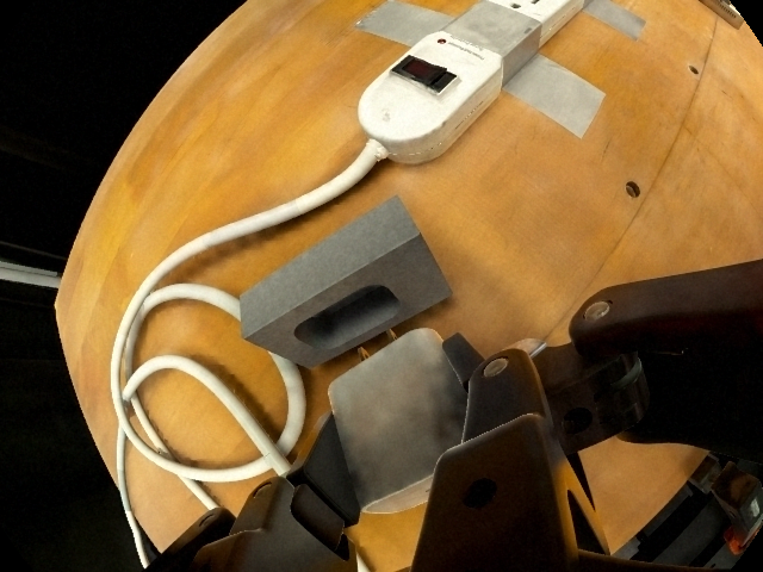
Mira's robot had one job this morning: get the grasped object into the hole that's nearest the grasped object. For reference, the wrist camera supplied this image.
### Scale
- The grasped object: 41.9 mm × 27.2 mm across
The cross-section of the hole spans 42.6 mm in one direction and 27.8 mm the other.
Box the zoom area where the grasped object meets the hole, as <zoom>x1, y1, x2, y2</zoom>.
<zoom>150, 220, 490, 560</zoom>
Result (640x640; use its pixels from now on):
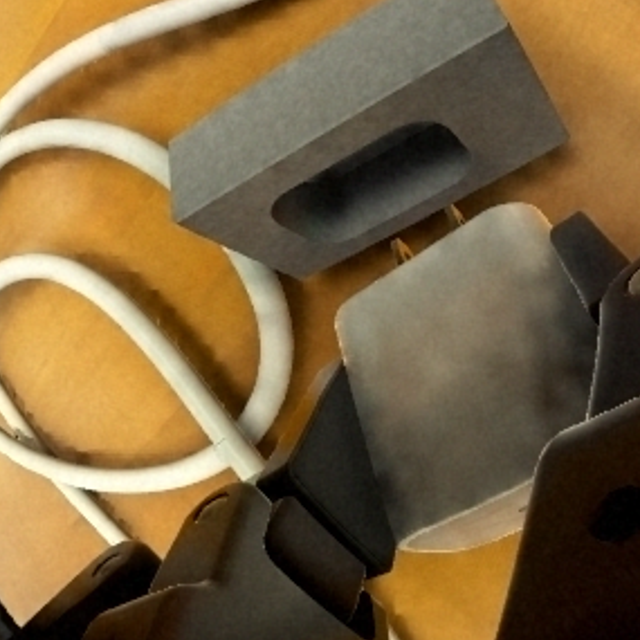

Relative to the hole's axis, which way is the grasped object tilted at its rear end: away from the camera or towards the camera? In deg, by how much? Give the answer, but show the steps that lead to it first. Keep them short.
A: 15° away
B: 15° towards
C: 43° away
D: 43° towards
If it were straight, the grasped object would be seen about 63° from end-on
It's seen about 48° from end-on
Its rear end leans 63 - 48 = 15° towards the camera, so its leading end points away from the camera
Answer: B

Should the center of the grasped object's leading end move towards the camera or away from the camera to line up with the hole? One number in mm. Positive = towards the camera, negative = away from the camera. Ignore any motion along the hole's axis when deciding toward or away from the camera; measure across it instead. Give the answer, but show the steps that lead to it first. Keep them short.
Leading end at (425, 226), hole at (372, 189)
Gap along the axis ≈ 12.9 mm
Pushed straight in, it lands at (407, 175)
Its miss has a component of 2.9 px towards the camera
Scale that way ≈ 2.56 px/mm
Offset = 2.9 / 2.56 = 1.1 mm
Answer: -1.1

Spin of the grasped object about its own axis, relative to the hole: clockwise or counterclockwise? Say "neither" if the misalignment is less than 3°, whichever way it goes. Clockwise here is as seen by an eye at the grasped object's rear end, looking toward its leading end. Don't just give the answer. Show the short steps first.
Across its leading end, its midline runs from (396, 245) to (455, 207)
Matched to the hole, that would run from (396, 245) to (455, 207)
So it's rolled about 0°
Answer: neither
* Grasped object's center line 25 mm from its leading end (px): (468, 327)
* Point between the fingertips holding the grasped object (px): (478, 335)
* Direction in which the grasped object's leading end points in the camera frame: [-0.30, -0.56, 0.77]
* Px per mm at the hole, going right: 4.7
